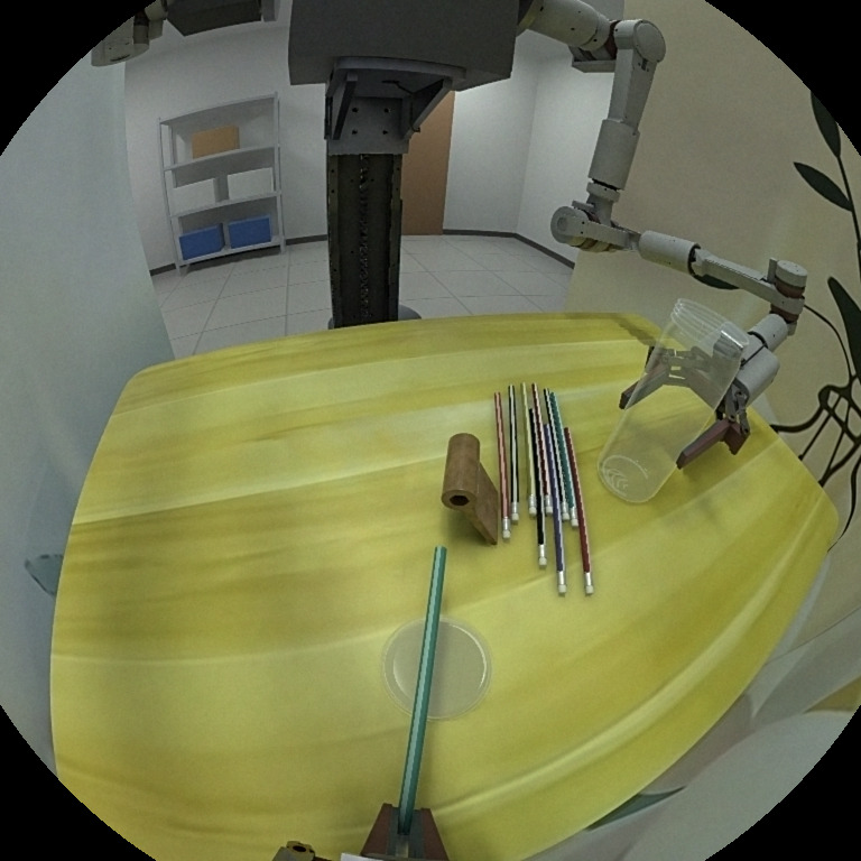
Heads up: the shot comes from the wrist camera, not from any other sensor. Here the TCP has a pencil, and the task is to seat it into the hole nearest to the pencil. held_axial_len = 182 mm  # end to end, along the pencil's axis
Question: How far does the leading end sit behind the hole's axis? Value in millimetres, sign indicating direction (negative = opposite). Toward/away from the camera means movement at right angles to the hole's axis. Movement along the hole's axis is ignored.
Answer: 8.3

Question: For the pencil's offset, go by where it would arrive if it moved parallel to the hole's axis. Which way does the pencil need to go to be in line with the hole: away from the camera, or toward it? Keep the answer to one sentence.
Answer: It needs to go toward the camera.

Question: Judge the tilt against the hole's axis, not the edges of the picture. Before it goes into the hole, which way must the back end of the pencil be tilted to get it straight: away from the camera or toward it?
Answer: The back end must be tilted 3° away from the camera.
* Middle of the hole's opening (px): (459, 500)
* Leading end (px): (440, 549)
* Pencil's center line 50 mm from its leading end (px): (431, 626)
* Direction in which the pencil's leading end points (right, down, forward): [0.11, -0.64, 0.76]
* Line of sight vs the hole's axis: 55 deg
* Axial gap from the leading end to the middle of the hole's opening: 31.9 mm
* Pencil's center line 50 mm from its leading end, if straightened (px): (430, 627)
